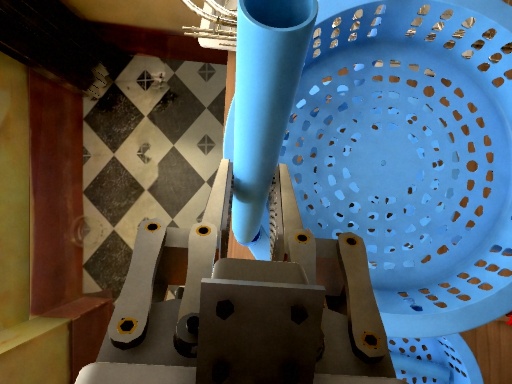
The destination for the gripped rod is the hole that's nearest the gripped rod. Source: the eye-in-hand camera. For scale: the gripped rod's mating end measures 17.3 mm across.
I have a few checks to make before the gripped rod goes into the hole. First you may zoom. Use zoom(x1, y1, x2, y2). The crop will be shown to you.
zoom(190, 170, 290, 270)
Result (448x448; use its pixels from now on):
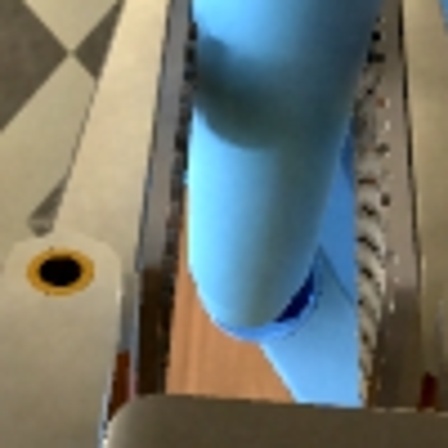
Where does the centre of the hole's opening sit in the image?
(260, 280)
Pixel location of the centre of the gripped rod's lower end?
(245, 283)
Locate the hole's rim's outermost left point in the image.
(208, 280)
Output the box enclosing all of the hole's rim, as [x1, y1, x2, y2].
[208, 227, 313, 333]
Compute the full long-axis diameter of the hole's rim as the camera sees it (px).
107 px
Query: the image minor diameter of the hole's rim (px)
105 px
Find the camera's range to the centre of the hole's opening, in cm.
30.5 cm
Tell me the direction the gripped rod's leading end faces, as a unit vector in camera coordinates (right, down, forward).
[-0.07, 0.39, 0.92]
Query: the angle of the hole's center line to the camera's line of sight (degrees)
7°
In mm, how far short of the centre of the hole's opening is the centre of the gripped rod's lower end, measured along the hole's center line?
Can't tell exactly from nearly end-on: about 0 to 30 mm. A look from the side would help.
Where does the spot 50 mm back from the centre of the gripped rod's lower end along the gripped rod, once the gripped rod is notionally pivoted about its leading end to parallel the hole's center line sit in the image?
(206, 302)
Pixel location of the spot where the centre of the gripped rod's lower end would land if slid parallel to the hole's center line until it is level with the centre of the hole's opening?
(248, 282)
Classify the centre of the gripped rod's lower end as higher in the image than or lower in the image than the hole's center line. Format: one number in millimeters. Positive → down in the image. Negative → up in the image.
0.3
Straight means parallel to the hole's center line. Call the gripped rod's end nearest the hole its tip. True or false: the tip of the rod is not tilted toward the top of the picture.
True
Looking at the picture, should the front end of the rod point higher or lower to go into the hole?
higher
